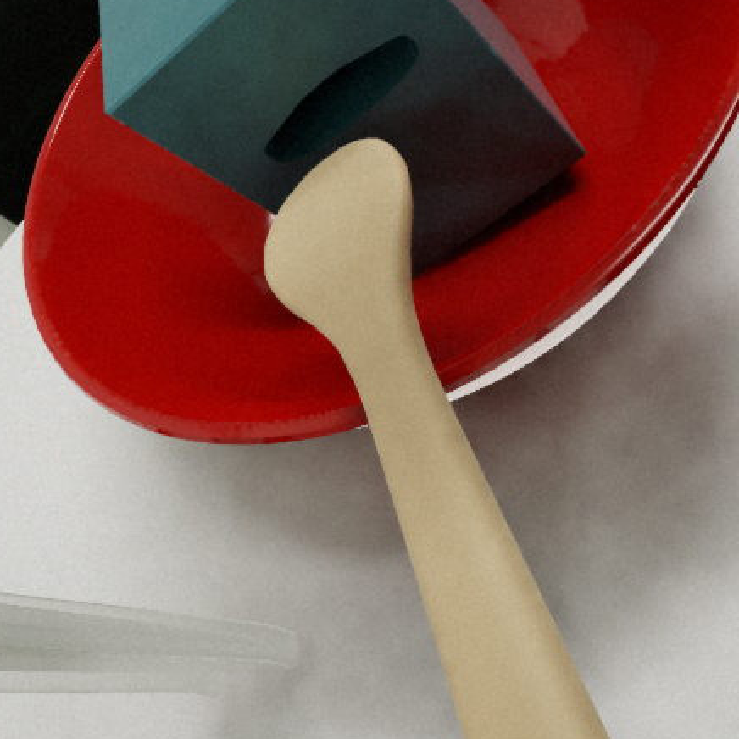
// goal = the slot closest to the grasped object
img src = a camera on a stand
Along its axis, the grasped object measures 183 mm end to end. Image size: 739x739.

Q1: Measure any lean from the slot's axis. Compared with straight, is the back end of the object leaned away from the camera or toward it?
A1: Toward the camera

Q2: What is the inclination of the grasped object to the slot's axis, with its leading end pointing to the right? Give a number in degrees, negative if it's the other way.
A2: -3

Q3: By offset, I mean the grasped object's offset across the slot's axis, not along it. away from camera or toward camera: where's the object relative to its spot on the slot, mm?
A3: away from camera, 5 mm

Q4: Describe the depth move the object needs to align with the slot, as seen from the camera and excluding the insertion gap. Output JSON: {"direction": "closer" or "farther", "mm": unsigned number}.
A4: {"direction": "closer", "mm": 5}

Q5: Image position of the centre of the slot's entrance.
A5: (339, 101)

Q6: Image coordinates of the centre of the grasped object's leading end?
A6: (316, 174)

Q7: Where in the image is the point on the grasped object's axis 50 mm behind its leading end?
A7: (392, 370)

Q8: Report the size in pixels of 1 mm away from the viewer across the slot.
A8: 4.4

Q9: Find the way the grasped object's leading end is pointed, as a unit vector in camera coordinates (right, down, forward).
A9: [-0.31, -0.53, 0.79]

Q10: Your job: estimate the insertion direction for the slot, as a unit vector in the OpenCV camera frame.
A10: [-0.30, -0.70, 0.65]

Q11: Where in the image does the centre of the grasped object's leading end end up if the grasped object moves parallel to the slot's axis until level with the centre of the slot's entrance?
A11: (304, 133)
